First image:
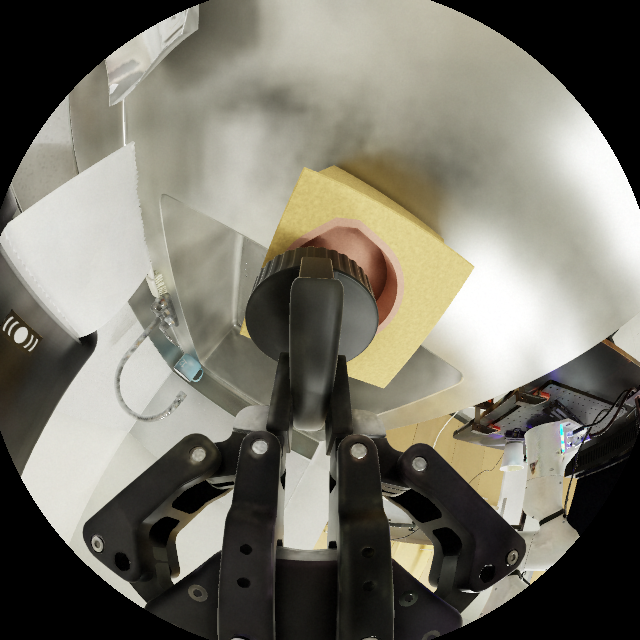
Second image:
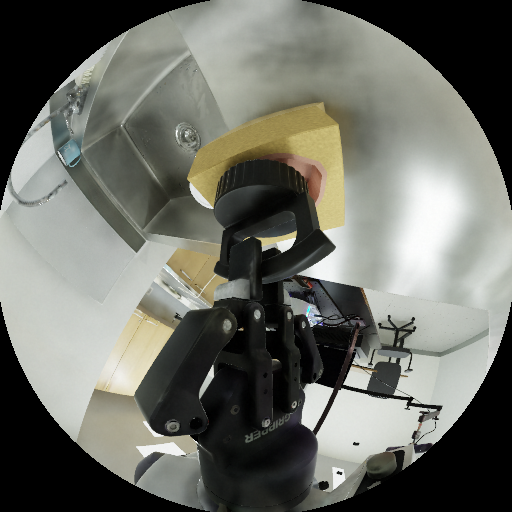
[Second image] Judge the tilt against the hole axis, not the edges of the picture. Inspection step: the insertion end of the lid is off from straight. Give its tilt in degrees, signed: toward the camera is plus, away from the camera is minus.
8°

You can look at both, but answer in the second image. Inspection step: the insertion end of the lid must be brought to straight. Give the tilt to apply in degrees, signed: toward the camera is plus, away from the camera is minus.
-8°

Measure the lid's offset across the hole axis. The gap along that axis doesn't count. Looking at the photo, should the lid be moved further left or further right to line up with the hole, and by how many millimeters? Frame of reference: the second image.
Further right, 12.5 mm

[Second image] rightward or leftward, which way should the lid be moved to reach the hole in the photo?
rightward

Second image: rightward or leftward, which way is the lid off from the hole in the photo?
leftward

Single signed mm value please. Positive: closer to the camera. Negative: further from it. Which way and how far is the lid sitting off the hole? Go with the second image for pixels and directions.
10.1

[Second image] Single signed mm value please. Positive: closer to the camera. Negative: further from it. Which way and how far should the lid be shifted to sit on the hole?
-10.1

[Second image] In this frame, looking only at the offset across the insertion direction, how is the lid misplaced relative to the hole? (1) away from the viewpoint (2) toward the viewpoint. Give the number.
2

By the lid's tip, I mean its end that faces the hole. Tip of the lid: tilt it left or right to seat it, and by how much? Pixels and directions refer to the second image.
Left by 6°

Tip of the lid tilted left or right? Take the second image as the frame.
Right

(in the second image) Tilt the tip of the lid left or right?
Left
